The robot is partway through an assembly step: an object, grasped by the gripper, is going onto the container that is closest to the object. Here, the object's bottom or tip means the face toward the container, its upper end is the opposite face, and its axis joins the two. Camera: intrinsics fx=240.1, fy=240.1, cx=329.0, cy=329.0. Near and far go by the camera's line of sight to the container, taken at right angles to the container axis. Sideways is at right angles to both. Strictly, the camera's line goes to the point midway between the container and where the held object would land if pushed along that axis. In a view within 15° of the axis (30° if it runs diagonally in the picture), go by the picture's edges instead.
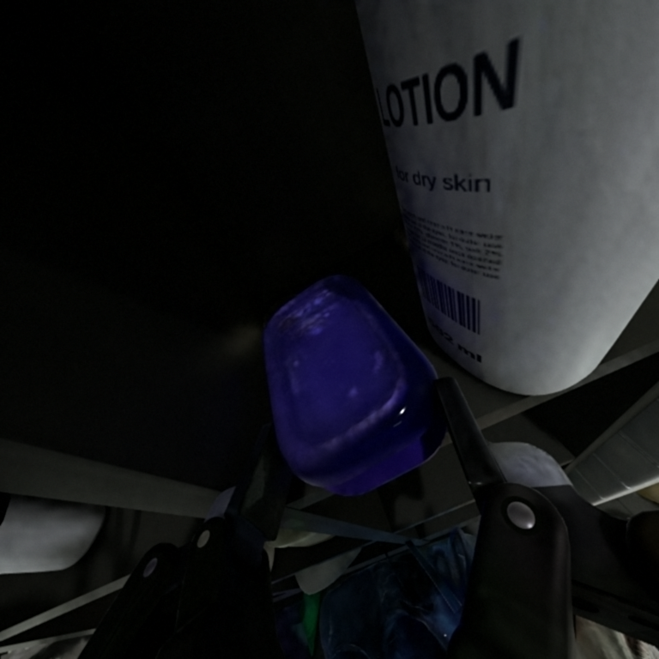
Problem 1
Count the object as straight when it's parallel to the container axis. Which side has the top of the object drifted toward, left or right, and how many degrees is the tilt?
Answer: Left, 5°

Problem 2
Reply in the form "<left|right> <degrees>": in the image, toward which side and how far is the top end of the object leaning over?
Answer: left 5

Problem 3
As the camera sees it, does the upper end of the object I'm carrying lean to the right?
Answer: No
